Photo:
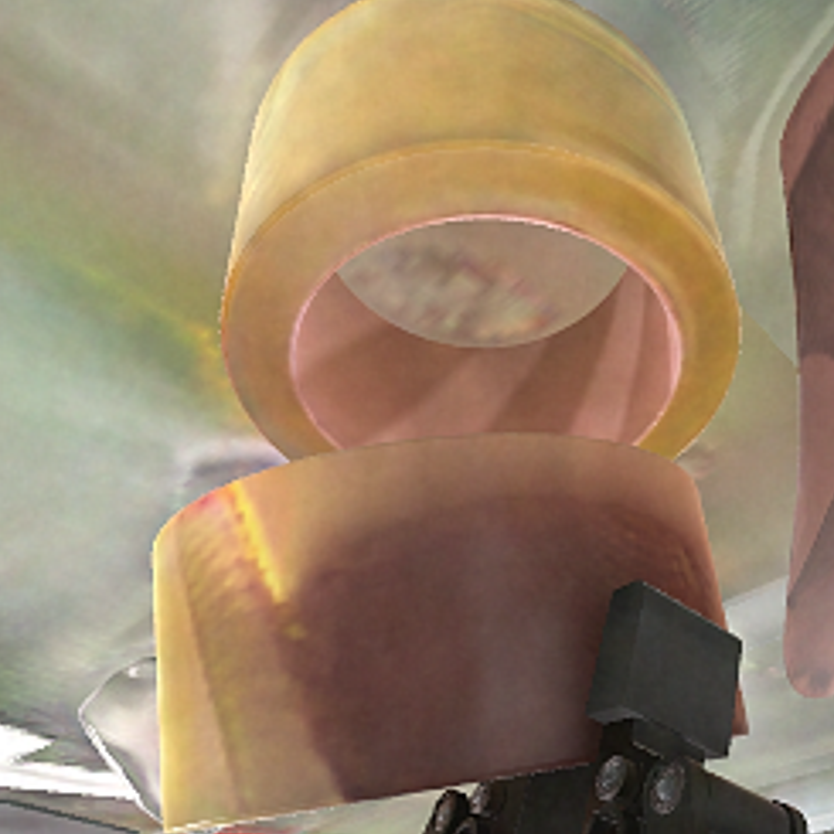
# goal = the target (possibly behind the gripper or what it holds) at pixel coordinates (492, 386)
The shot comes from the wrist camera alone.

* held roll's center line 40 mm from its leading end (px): x=471, y=753
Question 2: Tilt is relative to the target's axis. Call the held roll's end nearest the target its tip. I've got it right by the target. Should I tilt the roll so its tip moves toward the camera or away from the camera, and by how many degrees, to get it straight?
Tip away from the camera, 15.1°
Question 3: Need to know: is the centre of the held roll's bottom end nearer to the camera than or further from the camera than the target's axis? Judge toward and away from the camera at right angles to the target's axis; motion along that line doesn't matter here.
further
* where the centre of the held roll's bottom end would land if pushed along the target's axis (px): x=441, y=400
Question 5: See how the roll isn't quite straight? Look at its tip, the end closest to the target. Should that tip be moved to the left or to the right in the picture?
Right
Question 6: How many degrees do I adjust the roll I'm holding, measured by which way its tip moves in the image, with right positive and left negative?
5.4°
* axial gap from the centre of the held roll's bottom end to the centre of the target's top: 37.0 mm
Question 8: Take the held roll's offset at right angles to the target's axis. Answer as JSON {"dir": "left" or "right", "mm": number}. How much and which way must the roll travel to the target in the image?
{"dir": "right", "mm": 11.0}
